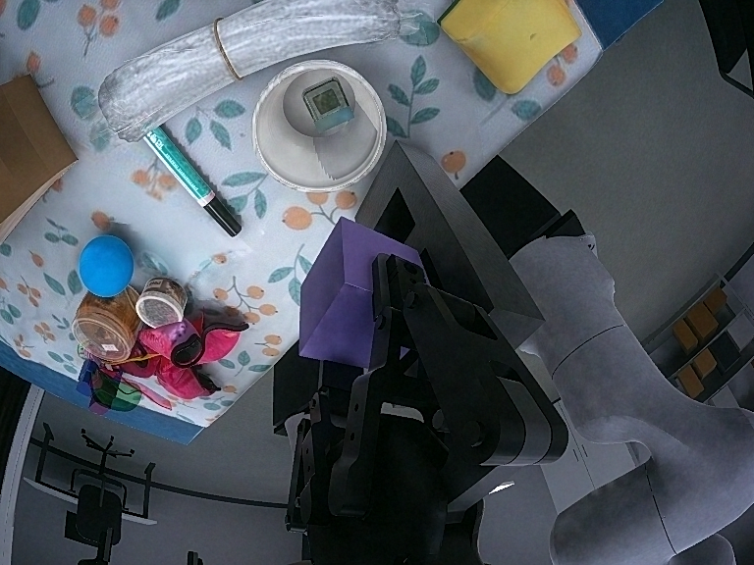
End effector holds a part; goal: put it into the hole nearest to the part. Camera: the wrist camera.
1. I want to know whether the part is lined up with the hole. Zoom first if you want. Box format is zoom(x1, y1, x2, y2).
zoom(240, 200, 490, 450)
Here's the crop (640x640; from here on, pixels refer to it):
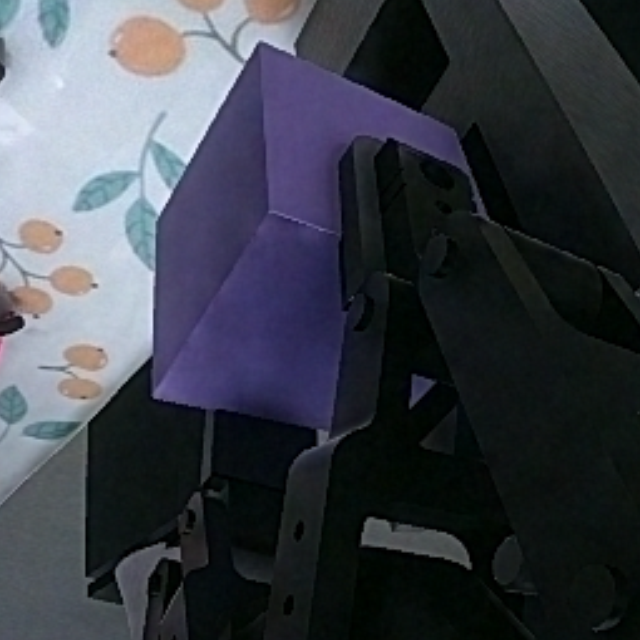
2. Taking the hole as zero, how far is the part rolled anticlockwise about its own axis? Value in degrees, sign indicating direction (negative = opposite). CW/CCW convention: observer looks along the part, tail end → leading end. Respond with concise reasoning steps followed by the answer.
Across its leading end, its midline runs from (364, 349) to (488, 204)
Matched to the hole, that would run from (364, 350) to (488, 203)
So it's rolled about 1° clockwise
Final answer: -1
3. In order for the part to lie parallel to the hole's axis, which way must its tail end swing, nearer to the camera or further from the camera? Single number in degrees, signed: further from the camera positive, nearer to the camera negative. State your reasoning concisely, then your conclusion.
If it were straight, the part would be seen about 60° from end-on
It's seen about 59° from end-on
Its tail end leans 60 - 59 = 1° nearer to the camera, so its leading end points further from the camera
Final answer: 1
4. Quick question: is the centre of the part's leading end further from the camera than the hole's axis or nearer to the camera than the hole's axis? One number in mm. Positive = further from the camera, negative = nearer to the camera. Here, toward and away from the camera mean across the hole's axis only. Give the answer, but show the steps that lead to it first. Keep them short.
Leading end at (422, 283), hole at (442, 288)
Gap along the axis ≈ 5.1 mm
Pushed straight in, it lands at (442, 287)
Its miss has a component of 0.6 px further from the camera
Scale that way ≈ 2.41 px/mm
Offset = 0.6 / 2.41 = 0.2 mm
Final answer: 0.2
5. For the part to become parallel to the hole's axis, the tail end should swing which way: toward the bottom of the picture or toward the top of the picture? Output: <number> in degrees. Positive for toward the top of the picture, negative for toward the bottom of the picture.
-4
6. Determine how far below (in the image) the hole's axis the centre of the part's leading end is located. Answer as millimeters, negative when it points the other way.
-0.2
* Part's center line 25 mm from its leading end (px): (318, 252)
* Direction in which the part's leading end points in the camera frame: [0.86, 0.28, 0.41]
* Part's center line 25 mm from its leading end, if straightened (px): (315, 259)
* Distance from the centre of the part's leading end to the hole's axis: 0.3 mm
